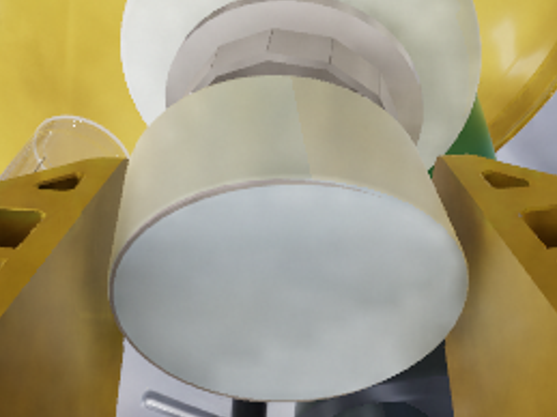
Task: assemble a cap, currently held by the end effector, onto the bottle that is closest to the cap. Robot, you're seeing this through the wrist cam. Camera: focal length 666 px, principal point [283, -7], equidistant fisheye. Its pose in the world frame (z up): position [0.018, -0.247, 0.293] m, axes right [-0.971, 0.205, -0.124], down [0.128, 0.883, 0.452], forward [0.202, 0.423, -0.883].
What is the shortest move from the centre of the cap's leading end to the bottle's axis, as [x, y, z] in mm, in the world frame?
[0.1, 0.2, 0.0]

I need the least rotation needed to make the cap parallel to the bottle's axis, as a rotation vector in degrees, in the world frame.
[-2, 9, 0]

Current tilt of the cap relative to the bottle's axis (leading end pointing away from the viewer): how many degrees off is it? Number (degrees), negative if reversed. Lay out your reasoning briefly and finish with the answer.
Leading end at [274, 194]
20 mm back along its center line: [277, 294]
If it were straight, that would be at [253, 301]
The difference has a component of 8.8 px toward the viewer
At about 4.57 px/mm, that's 8.8 / 4.57 = 1.9 mm
Its back end leans asin(1.9 / 20) = 5° that way, so its leading end points away from the viewer
Answer: 5

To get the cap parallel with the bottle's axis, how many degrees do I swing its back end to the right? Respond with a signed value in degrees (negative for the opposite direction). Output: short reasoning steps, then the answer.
Leading end at [274, 194]
20 mm back along its center line: [277, 294]
If it were straight, that would be at [253, 301]
The difference has a component of 22.0 px to the right
At about 8.02 px/mm, that's 22.0 / 8.02 = 2.7 mm
Its back end leans asin(2.7 / 20) = 8° that way, so its leading end points to the left
Answer: -8

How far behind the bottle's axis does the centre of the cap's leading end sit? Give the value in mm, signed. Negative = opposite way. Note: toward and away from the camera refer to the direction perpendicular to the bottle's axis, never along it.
-0.3

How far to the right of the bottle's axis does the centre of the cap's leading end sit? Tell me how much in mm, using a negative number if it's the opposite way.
0.1

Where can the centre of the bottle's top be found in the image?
[283, 148]

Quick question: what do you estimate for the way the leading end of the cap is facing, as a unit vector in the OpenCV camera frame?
[-0.03, -0.39, 0.92]

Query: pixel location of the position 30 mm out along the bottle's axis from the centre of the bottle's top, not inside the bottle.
[253, 296]

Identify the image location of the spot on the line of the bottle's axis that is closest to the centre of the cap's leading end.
[274, 195]

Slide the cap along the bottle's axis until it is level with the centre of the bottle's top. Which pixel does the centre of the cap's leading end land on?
[283, 146]

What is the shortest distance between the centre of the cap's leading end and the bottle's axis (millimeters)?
0.3
